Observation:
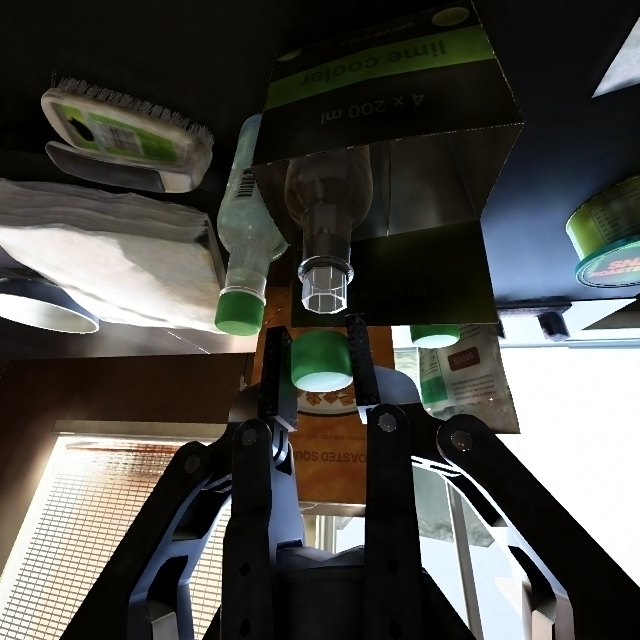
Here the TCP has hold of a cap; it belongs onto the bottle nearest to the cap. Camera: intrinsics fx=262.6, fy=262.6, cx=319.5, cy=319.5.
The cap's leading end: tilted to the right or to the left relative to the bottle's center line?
Left
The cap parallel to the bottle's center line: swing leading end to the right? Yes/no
Yes
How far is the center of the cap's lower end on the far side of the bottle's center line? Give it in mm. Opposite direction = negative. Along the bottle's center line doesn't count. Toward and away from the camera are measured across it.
4.3
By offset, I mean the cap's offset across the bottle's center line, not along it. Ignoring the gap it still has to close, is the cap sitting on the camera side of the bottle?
No
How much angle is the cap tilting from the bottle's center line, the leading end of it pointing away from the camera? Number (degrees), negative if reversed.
10
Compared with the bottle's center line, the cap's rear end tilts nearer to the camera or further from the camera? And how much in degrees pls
10° nearer
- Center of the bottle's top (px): (324, 304)
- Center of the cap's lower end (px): (320, 345)
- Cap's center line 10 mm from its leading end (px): (322, 366)
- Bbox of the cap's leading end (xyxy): [291, 329, 350, 358]
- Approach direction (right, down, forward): [0.04, -0.91, 0.42]
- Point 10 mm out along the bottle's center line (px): (323, 324)
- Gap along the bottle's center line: 18.1 mm
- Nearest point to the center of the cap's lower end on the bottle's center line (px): (323, 342)
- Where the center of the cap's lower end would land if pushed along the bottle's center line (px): (322, 308)
